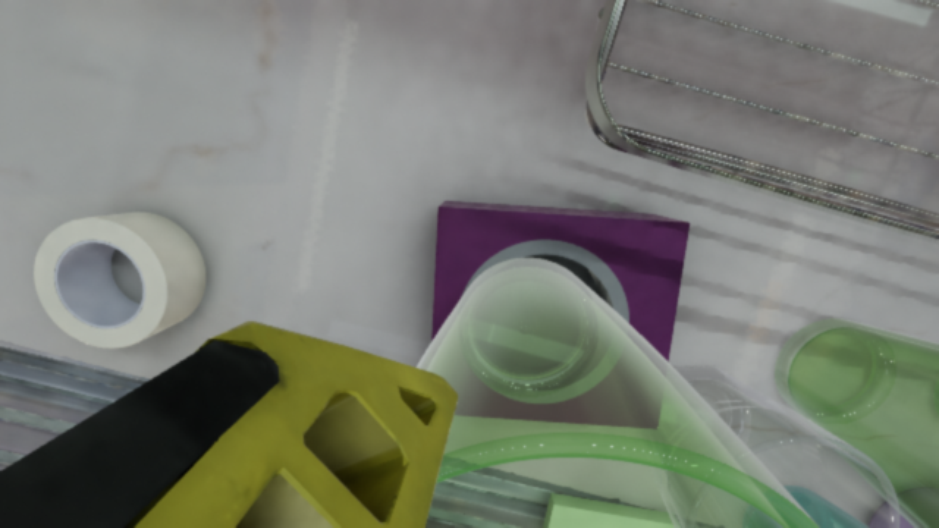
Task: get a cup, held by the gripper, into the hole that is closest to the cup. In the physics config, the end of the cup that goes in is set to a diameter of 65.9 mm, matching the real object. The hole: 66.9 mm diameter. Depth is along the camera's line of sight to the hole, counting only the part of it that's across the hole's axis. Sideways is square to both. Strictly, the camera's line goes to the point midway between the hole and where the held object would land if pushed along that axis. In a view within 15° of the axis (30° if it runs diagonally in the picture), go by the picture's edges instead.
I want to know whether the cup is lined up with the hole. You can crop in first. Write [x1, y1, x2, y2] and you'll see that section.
[260, 68, 720, 528]
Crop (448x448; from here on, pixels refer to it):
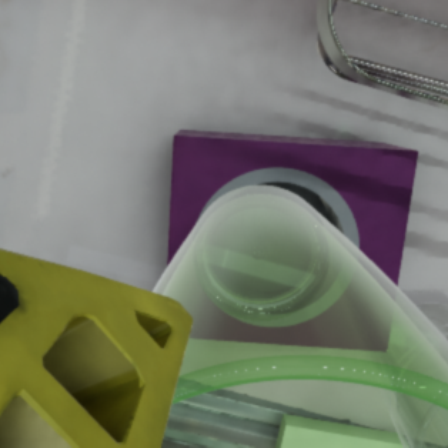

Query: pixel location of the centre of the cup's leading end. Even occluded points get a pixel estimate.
(259, 249)

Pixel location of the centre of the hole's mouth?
(275, 250)

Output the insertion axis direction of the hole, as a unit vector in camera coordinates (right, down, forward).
[0.02, -0.19, 0.98]

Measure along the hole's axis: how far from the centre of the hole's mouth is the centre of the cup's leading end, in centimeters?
1.5 cm

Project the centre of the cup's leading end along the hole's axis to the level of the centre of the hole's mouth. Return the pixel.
(256, 239)

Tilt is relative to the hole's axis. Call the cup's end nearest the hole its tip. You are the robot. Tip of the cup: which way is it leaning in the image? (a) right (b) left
a

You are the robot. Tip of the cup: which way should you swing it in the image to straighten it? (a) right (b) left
b

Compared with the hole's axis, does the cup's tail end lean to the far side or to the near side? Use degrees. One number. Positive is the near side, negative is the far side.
-2

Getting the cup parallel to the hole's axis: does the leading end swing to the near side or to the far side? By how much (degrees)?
Far side, 2°

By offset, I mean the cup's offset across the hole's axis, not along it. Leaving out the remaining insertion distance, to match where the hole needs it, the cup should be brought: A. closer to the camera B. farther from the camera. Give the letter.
B

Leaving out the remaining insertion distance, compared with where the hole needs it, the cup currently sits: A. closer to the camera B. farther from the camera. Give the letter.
A
